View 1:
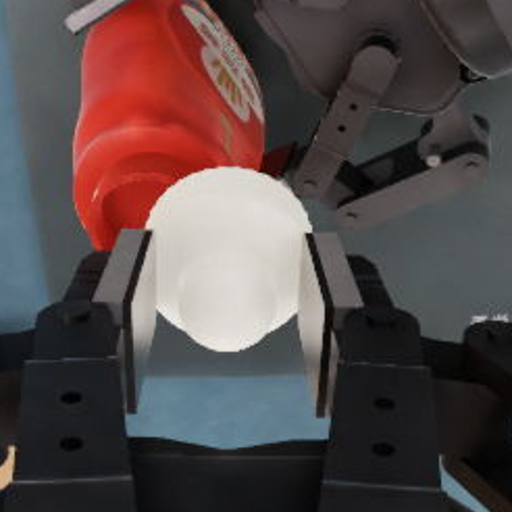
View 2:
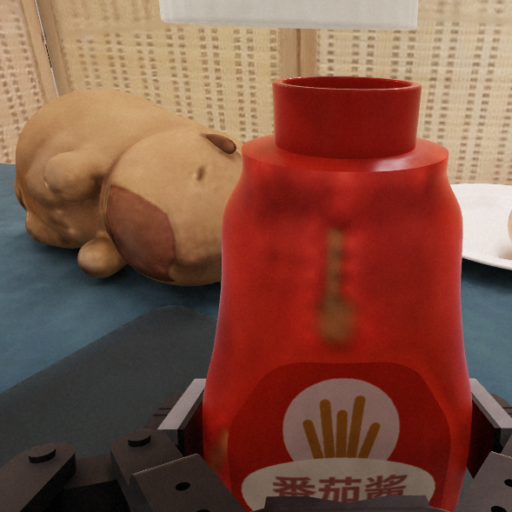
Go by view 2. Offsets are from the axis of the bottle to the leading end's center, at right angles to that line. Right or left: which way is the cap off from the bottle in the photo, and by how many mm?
Left, 9.7 mm

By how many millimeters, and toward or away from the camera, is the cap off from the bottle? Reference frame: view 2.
16.9 mm toward the camera.

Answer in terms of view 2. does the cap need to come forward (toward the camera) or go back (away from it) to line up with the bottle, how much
back, 16.9 mm

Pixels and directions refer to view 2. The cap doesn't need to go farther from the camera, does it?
Yes, it does.
